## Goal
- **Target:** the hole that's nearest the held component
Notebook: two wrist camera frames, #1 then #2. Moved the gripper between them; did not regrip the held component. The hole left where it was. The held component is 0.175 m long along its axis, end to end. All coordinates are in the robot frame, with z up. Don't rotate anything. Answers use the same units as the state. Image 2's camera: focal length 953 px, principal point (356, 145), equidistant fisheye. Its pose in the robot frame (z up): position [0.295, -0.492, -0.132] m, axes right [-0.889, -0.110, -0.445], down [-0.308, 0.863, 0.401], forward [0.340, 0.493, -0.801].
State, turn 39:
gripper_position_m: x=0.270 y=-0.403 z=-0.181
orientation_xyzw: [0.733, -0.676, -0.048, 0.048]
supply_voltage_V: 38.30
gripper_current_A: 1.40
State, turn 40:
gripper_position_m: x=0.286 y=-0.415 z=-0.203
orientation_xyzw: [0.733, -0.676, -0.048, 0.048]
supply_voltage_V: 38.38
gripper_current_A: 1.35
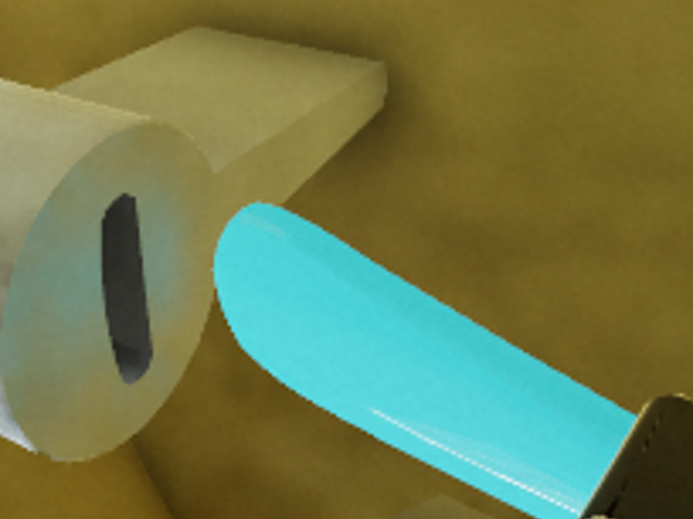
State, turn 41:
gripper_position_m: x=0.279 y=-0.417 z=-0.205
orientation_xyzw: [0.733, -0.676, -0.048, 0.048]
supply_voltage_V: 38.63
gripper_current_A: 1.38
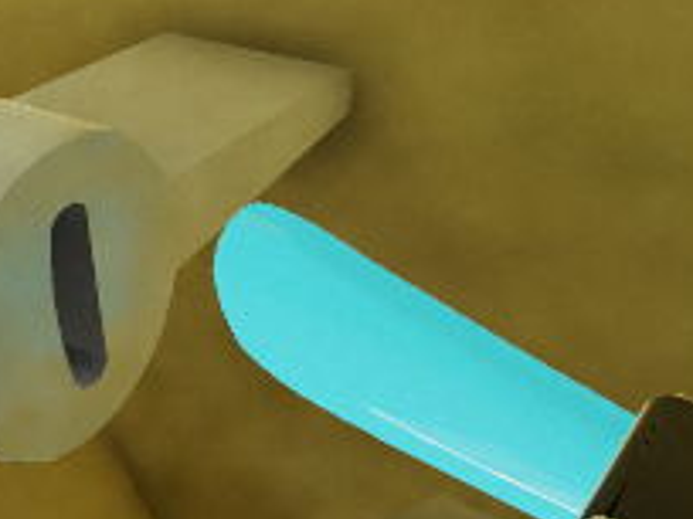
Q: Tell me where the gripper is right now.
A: x=0.279 y=-0.417 z=-0.205
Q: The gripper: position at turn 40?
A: x=0.286 y=-0.415 z=-0.203
